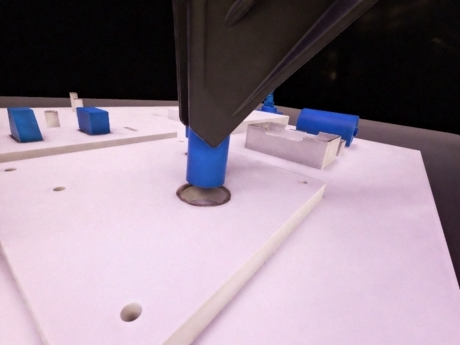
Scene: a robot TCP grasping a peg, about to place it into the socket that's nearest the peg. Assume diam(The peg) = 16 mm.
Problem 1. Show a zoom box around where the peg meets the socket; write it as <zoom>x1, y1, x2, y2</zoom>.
<zoom>150, 150, 250, 250</zoom>
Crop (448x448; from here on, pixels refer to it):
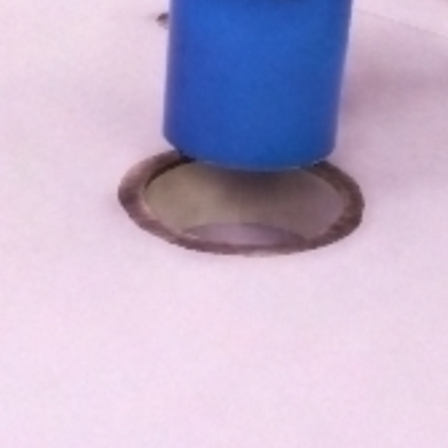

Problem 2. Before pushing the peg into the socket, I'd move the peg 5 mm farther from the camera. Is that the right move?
No. That move goes the wrong way. Tilt the peg's top 3 degrees closer to the camera, pivoting on its lower end. Move the peg 5 mm closer to the camera. Then guide it straight in.
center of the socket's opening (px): (245, 193)
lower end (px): (249, 139)
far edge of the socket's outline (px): (247, 150)
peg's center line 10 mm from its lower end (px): (259, 35)
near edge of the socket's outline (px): (241, 244)
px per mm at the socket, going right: 11.4
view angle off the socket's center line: 63 degrees
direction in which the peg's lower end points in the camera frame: [-0.12, 0.94, 0.31]
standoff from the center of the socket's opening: 3 mm
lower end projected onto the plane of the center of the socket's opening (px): (247, 167)
